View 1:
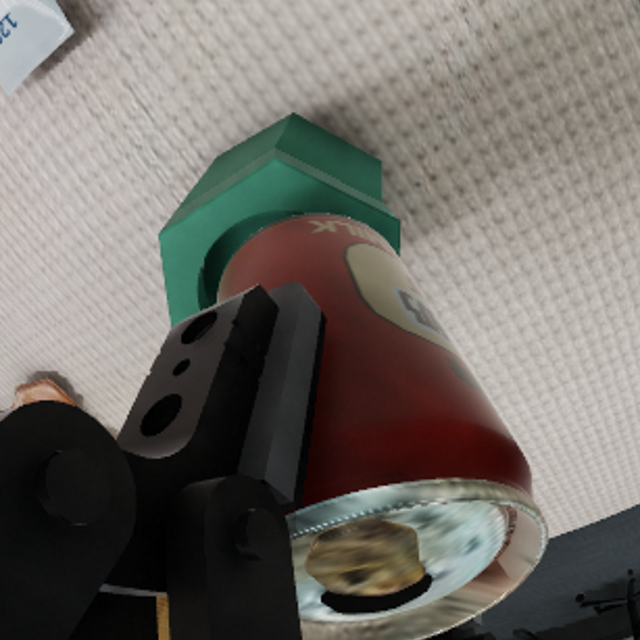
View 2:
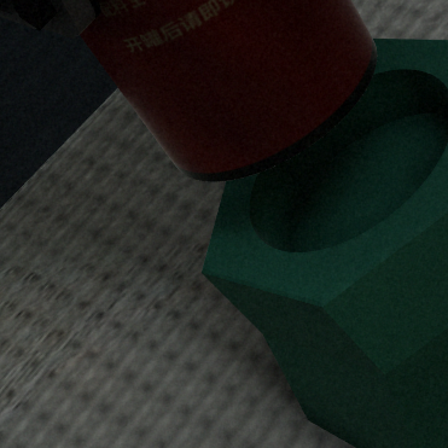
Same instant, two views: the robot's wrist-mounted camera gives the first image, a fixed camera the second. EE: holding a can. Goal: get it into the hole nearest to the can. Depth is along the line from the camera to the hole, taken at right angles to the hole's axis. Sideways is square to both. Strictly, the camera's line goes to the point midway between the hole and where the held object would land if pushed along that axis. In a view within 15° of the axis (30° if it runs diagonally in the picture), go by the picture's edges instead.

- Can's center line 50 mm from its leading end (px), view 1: (343, 427)
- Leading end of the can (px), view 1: (313, 301)
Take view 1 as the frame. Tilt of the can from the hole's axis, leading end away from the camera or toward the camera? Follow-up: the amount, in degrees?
Toward, 6°
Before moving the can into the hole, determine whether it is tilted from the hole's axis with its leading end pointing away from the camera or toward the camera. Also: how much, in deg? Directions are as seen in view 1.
Toward, 6°
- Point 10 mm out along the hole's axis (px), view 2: (323, 128)
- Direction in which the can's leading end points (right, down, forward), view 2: [0.48, 0.68, 0.56]
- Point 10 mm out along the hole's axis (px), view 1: (284, 307)
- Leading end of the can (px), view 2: (272, 101)
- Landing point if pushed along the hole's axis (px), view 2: (318, 156)
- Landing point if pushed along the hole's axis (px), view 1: (307, 276)
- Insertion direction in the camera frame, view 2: [0.56, 0.61, 0.56]
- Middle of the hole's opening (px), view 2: (347, 157)
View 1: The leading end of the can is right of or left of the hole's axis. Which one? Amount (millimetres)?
Right, 8.3 mm
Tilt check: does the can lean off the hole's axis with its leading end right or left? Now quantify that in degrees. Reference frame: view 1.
Left, 1°
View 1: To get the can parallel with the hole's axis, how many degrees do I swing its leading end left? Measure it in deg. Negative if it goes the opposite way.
-1
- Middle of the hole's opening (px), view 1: (283, 294)
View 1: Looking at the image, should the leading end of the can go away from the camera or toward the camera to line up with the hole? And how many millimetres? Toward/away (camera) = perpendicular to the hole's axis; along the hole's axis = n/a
Away, 4.9 mm
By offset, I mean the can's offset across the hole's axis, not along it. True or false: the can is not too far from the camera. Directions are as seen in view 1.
True
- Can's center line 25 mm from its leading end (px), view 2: (216, 13)
